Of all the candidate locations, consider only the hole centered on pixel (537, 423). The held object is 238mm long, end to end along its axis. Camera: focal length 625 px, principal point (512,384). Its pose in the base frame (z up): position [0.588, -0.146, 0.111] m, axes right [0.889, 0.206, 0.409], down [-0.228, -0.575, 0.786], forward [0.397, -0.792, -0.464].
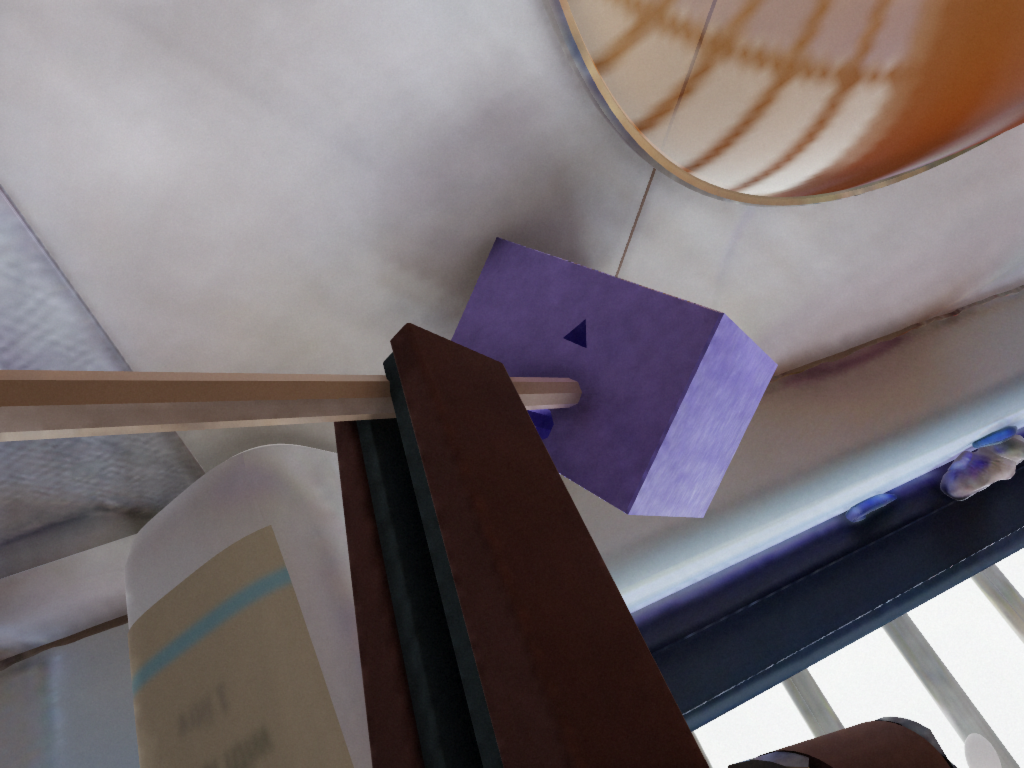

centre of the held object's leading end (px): (568,392)
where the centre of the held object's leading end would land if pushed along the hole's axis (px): (575,395)
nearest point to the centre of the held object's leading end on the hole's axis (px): (529,421)
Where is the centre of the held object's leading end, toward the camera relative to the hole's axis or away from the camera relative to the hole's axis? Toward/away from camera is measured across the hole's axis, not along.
toward
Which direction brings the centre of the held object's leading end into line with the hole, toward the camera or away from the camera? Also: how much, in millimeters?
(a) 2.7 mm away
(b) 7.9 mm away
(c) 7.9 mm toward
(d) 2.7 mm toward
b
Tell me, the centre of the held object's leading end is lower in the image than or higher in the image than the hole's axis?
higher
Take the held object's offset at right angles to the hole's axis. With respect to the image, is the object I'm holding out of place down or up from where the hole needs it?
up
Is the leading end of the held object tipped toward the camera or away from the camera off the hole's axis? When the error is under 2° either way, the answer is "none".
away
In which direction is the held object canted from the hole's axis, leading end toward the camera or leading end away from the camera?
away
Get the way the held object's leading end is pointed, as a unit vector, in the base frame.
[0.81, -0.56, -0.18]
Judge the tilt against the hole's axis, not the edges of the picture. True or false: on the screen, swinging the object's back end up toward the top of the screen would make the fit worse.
False
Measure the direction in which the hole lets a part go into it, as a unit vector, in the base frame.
[0.78, -0.63, 0.00]
